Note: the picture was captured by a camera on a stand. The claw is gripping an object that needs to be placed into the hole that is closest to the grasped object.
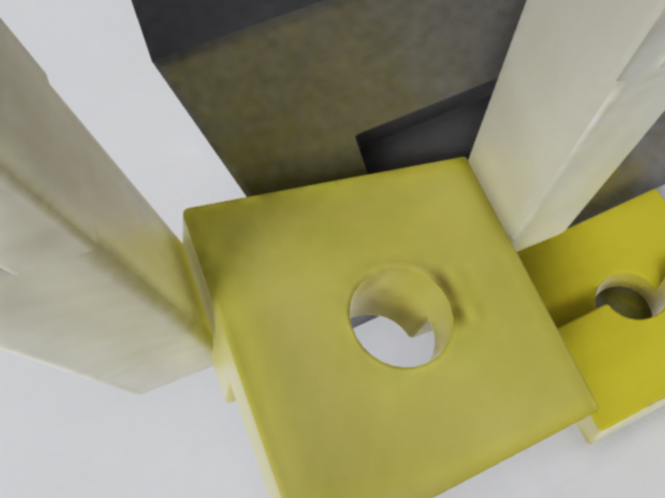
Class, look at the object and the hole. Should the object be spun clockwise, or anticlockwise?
anticlockwise
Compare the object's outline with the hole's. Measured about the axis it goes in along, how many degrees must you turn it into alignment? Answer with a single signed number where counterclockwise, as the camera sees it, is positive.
+23 degrees
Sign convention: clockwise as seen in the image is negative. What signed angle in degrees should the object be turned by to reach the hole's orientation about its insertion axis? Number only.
23
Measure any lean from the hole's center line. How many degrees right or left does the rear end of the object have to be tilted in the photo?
2° right.
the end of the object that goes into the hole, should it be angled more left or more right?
left
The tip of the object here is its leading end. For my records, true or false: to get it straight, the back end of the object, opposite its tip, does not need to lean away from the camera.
True
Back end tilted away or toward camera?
away
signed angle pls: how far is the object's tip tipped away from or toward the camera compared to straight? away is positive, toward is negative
-7°
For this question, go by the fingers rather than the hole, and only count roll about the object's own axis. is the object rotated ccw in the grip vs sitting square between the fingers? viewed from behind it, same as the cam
no
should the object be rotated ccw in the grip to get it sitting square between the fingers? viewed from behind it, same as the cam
yes
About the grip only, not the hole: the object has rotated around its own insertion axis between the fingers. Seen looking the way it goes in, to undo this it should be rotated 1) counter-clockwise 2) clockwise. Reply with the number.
1
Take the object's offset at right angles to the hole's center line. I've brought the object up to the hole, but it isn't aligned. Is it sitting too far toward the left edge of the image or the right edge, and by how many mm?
The left edge, 34 mm
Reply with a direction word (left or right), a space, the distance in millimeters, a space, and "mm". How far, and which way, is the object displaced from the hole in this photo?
left 34 mm
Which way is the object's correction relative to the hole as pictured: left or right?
Right
